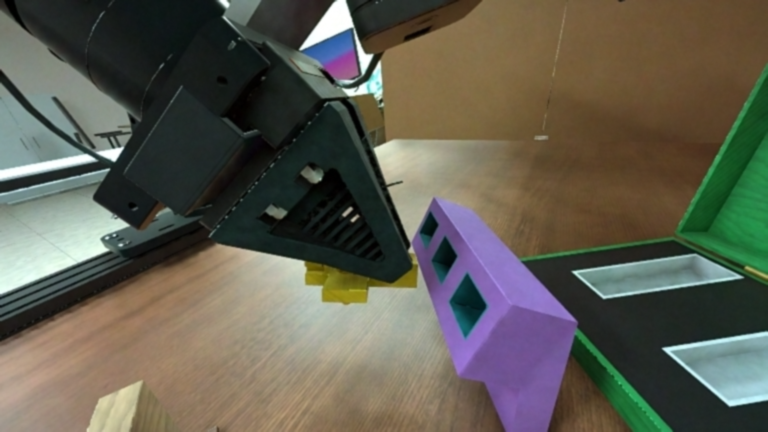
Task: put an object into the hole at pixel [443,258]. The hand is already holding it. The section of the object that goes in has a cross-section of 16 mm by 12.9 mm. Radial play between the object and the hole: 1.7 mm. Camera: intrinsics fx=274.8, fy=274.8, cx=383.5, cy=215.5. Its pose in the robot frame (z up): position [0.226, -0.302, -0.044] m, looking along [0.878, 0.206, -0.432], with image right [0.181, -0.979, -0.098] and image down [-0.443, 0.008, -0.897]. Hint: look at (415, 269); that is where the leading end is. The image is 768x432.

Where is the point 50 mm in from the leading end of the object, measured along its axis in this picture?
(320, 267)

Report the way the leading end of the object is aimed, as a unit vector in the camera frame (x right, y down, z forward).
[1.00, 0.02, 0.00]

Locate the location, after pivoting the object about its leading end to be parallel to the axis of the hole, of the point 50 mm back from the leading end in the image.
(322, 243)

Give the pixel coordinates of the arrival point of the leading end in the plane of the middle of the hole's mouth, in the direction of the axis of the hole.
(429, 273)

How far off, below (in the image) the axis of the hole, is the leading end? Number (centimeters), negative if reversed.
+0.93

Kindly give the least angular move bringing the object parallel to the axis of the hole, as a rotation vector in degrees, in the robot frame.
[20, 3, 5]

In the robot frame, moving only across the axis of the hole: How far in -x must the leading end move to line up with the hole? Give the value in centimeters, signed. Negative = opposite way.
+0.26

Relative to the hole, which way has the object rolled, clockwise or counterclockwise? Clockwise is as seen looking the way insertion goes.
Counterclockwise

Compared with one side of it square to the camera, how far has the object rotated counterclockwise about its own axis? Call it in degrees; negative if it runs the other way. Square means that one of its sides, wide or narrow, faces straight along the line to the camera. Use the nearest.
-23

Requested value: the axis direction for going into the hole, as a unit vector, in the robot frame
[0.24, -0.85, -0.46]

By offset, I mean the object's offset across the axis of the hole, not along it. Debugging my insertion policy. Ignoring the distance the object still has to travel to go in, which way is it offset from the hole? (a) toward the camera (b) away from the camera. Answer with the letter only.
b

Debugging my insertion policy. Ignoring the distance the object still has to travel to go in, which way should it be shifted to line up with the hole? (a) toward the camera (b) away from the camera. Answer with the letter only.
a

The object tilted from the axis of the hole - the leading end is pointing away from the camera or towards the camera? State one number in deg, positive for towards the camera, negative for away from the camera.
+16

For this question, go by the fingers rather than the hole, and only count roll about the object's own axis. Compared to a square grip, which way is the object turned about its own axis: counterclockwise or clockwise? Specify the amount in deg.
Counterclockwise, 12 deg

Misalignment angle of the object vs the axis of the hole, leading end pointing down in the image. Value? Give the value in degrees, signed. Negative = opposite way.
-15
